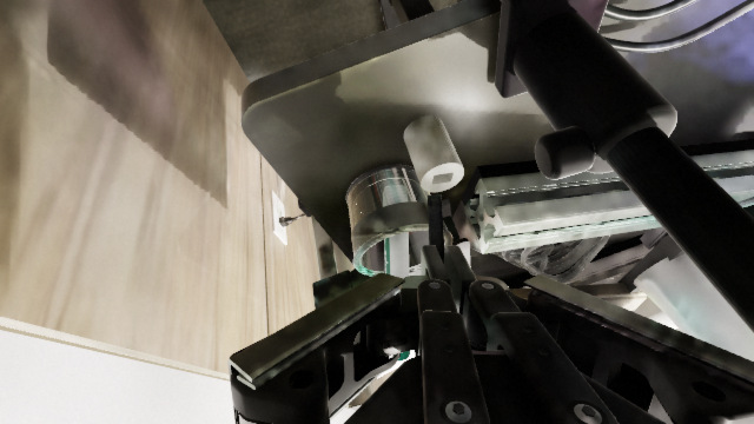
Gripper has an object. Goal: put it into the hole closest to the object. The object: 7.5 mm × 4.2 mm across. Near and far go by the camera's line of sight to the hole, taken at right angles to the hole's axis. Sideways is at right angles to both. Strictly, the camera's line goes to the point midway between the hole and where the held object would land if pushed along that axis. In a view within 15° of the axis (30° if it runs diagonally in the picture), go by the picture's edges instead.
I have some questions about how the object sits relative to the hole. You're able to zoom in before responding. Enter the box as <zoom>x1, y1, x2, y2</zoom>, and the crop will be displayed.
<zoom>370, 150, 490, 270</zoom>
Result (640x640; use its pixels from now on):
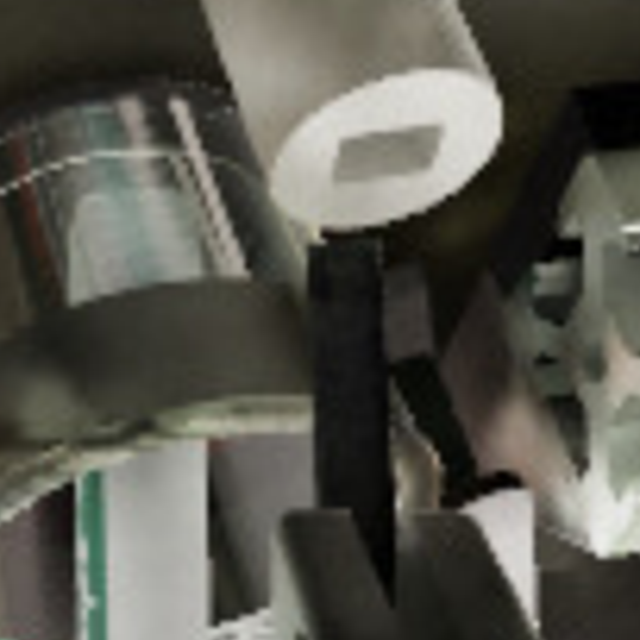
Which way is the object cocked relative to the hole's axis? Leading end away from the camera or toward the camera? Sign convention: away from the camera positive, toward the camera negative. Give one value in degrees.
-2
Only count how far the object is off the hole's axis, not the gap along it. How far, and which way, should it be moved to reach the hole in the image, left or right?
7.4 mm right
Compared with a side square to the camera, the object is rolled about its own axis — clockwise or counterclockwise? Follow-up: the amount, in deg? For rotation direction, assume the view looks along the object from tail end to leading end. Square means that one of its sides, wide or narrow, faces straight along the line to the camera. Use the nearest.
Can't tell exactly from this view: probably between 20 deg clockwise and 15 deg counterclockwise. A closer look or another angle would help.
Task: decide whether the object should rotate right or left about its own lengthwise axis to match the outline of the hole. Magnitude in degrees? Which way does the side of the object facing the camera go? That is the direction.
Unclear from this view: somewhere between 16 deg left and 20 deg right. I'd look again from closer, or from another side.
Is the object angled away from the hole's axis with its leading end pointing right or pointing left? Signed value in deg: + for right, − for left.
+16
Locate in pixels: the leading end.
(343, 248)
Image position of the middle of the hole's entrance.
(386, 154)
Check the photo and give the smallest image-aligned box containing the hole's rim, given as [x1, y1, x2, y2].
[327, 121, 447, 186]
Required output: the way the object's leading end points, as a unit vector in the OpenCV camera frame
[0.03, -0.90, 0.44]
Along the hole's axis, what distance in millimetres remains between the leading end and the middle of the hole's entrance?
7.2 mm
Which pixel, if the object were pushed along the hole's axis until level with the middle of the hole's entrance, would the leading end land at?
(322, 192)
